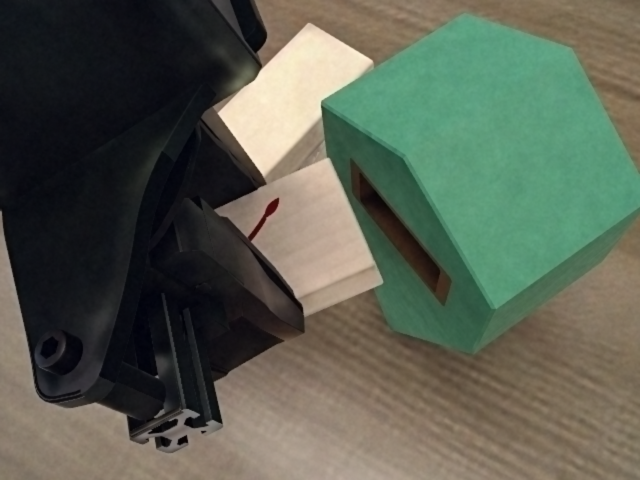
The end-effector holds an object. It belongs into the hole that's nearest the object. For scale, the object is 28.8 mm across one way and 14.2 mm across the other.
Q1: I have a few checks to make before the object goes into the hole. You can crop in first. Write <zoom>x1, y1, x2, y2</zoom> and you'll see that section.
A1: <zoom>130, 70, 430, 370</zoom>
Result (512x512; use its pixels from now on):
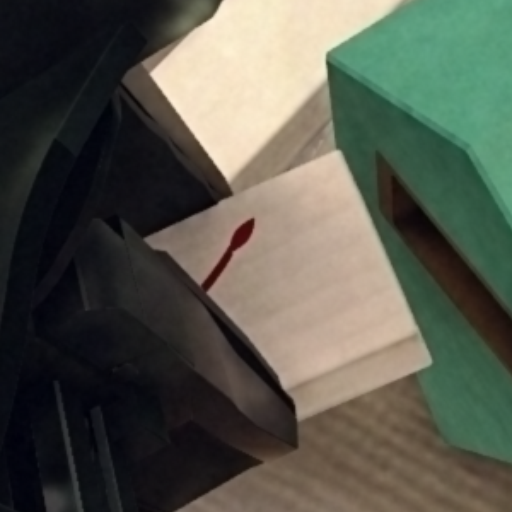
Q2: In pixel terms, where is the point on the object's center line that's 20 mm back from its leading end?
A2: x=250, y=315
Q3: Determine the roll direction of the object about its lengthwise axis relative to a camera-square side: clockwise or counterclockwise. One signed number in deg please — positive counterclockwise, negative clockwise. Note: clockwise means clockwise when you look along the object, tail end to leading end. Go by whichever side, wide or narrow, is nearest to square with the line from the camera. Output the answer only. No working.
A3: +25
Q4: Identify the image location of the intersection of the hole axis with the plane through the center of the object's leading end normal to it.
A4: x=419, y=302
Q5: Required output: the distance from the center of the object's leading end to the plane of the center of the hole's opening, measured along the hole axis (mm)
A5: 6.2 mm
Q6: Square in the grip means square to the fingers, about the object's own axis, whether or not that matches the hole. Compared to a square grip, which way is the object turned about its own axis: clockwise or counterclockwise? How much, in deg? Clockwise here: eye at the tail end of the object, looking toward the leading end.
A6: clockwise, 11 degrees
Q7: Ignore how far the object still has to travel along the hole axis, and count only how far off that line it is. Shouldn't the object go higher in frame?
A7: No
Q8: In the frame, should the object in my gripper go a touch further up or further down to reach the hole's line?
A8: down
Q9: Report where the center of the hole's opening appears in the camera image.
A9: x=456, y=277
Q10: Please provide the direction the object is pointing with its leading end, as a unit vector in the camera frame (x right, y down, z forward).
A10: [0.91, -0.40, -0.07]
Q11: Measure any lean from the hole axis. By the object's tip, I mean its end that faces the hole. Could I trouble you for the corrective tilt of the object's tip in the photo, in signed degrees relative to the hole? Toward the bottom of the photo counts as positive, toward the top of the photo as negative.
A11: -10°
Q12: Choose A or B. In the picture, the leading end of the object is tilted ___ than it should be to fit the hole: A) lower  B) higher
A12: A
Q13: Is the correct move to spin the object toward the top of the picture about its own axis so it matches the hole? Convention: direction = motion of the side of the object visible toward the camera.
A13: no
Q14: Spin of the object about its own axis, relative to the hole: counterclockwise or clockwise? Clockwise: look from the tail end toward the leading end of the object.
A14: counterclockwise
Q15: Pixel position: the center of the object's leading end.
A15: x=386, y=255
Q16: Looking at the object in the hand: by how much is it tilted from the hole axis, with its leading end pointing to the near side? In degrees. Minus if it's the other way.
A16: +14
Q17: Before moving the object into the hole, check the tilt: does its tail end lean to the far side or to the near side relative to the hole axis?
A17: far side
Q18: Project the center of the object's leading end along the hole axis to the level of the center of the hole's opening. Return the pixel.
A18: x=424, y=231
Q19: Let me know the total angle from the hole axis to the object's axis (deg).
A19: 17 degrees
